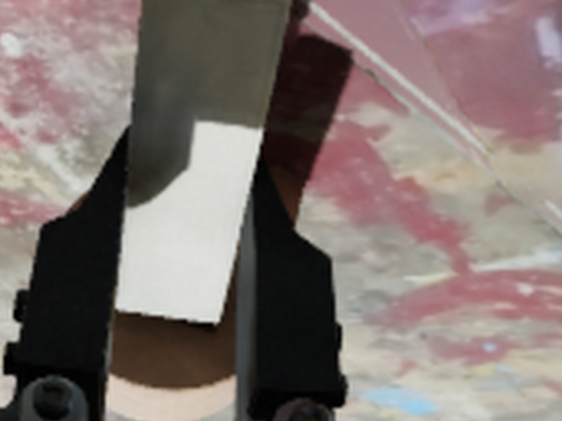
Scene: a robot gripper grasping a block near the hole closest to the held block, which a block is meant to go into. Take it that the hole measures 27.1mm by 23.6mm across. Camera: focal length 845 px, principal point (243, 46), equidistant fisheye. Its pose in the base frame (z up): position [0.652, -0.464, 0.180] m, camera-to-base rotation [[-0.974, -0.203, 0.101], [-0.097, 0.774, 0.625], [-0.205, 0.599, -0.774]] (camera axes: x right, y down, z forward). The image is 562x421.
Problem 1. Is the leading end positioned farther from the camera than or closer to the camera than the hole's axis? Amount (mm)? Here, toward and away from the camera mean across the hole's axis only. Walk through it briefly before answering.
Leading end at (171, 282), hole at (171, 271)
Gap along the axis ≈ 4.1 mm
Pushed straight in, it lands at (170, 289)
Its miss has a component of 18.0 px closer to the camera
Scale that way ≈ 4.03 px/mm
Offset = 18.0 / 4.03 = 4.5 mm
=> closer, 4.5 mm

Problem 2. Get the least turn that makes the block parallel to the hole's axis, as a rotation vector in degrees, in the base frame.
[-16, 1, -3]

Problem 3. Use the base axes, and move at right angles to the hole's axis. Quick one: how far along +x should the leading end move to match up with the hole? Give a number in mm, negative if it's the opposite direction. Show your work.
Move right ≈ -0.5 mm, along [-0.99, 0.06, -0.13]
Move farther from the camera ≈ 4.5 mm, along [0.12, -0.23, -0.97]
x: -0.5 × -0.99 + 4.5 × 0.12 = 1.0 mm
=> +1.0

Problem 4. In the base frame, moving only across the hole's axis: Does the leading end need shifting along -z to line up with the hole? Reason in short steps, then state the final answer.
Move right ≈ -0.5 mm, along [-0.99, 0.06, -0.13]
Move farther from the camera ≈ 4.5 mm, along [0.12, -0.23, -0.97]
z: -0.5 × -0.13 + 4.5 × -0.97 = -4.3 mm
=> yes

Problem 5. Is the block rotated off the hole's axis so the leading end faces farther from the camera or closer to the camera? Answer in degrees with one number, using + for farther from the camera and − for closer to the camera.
-16

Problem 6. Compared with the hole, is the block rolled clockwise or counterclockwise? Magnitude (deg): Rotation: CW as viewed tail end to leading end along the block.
counterclockwise, 9 deg

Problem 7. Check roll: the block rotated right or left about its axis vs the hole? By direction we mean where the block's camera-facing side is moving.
right

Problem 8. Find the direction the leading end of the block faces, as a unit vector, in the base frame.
[0.04, 1.00, 0.05]
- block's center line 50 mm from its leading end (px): (197, 116)
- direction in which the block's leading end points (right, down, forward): [-0.15, 0.79, 0.59]
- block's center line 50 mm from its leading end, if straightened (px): (189, 177)
